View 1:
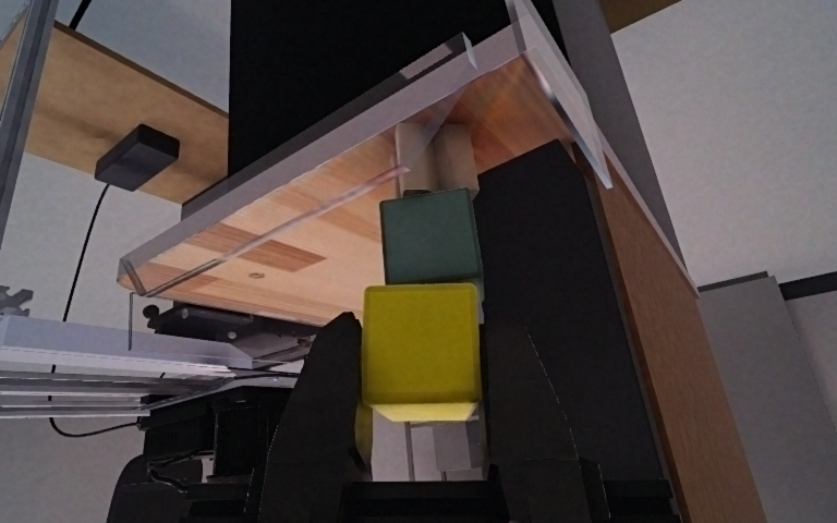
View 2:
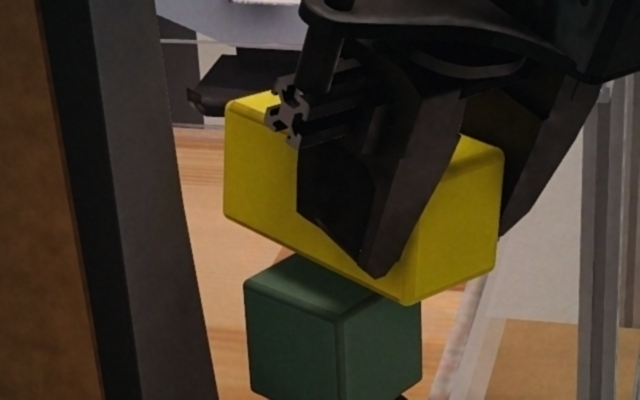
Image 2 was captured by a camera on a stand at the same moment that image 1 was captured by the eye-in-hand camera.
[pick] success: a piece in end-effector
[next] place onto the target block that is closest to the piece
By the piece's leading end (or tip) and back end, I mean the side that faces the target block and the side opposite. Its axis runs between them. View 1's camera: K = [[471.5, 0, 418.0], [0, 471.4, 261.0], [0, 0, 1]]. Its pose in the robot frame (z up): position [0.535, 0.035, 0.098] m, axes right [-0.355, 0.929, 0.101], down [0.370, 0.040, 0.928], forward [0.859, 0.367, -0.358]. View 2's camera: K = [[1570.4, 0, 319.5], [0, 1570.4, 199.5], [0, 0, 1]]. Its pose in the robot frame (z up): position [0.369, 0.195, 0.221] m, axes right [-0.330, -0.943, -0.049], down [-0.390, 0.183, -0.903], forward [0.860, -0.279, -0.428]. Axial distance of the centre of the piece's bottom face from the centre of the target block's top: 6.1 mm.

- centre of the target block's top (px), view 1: (438, 296)
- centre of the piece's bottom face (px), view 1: (424, 315)
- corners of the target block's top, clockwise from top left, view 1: (384, 289), (484, 275), (485, 302), (401, 313)
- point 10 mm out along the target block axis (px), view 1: (442, 327)
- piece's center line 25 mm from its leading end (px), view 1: (425, 398)
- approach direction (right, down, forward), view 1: [-0.10, -0.93, 0.36]
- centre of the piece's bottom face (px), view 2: (354, 245)
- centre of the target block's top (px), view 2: (331, 274)
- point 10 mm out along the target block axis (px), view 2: (329, 234)
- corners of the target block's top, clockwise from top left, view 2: (239, 280), (325, 232), (423, 267), (338, 319)
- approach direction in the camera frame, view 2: [0.05, 0.90, 0.43]
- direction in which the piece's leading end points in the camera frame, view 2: [-0.04, 0.92, 0.39]
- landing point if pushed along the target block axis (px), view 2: (355, 269)
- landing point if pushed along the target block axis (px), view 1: (422, 296)
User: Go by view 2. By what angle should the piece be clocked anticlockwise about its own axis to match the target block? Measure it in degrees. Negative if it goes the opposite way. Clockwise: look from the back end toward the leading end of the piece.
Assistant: 5
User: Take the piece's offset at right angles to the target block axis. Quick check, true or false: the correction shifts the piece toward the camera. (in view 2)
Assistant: True
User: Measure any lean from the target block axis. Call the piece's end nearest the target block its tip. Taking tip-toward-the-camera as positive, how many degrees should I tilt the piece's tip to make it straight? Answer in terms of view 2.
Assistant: -2 degrees
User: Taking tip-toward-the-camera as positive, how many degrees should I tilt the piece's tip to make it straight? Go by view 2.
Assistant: -2 degrees
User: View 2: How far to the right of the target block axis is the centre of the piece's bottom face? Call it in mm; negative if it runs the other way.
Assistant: 5.4
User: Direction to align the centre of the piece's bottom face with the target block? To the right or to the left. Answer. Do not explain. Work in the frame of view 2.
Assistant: left
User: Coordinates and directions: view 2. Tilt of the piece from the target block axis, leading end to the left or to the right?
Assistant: left
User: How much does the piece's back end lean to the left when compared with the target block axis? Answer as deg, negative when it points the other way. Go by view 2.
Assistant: -5
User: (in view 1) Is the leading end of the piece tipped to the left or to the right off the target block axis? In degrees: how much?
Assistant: right, 5 degrees
